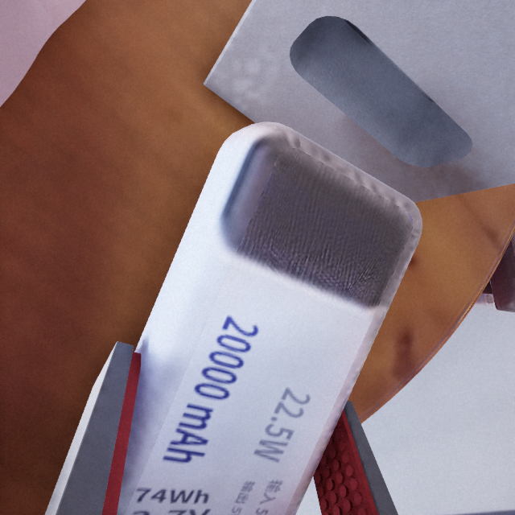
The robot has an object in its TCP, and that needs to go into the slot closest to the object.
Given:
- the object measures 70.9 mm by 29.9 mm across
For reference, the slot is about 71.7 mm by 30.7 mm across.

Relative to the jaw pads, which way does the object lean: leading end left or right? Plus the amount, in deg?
0°

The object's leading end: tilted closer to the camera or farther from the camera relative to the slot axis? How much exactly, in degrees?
Closer, 14°

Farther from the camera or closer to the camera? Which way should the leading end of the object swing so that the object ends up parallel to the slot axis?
Farther

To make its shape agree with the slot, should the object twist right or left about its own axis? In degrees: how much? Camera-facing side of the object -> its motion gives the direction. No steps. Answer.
Left, 2°

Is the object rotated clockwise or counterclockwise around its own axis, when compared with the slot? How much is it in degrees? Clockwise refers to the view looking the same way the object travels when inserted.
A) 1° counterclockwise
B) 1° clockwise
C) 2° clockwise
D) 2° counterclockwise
C

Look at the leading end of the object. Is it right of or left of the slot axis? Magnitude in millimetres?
Left, 4.7 mm

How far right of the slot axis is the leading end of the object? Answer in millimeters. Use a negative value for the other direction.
-4.7

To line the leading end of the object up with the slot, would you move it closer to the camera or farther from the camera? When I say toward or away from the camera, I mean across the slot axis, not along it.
Farther
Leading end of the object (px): [337, 164]
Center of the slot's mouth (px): [381, 104]
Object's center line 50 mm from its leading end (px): [275, 307]
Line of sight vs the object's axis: 75°
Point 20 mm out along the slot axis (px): [359, 151]
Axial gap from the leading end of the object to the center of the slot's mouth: 29.8 mm
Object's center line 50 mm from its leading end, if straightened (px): [271, 306]
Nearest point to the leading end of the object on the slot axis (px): [348, 176]
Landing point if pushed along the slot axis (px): [372, 90]
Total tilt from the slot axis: 14°
